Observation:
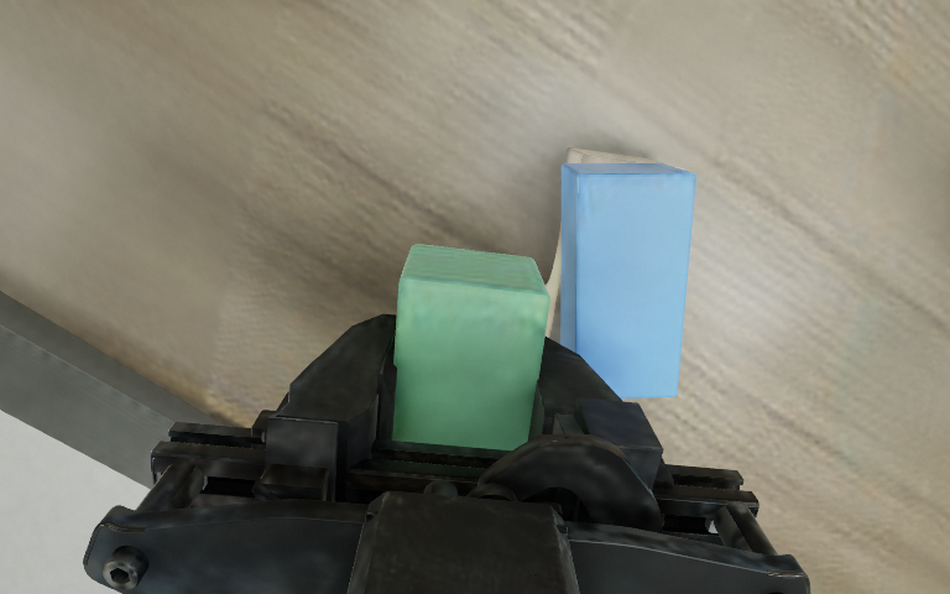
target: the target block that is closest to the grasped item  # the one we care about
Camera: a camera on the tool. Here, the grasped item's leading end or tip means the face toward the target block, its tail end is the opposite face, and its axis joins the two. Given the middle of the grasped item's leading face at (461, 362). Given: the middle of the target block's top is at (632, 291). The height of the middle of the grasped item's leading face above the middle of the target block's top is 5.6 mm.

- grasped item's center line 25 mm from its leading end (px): (461, 410)
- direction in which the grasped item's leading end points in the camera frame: [-0.02, -0.30, 0.95]
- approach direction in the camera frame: [-0.01, -0.28, 0.96]
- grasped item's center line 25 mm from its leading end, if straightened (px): (460, 408)
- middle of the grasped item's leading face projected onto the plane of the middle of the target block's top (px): (461, 354)

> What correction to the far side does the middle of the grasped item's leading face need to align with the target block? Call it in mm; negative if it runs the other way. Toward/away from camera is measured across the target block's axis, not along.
-1.0

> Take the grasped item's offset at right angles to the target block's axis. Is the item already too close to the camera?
No

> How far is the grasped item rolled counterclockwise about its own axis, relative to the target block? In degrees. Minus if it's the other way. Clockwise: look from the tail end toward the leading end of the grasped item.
-8

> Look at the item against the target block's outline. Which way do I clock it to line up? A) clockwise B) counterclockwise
B
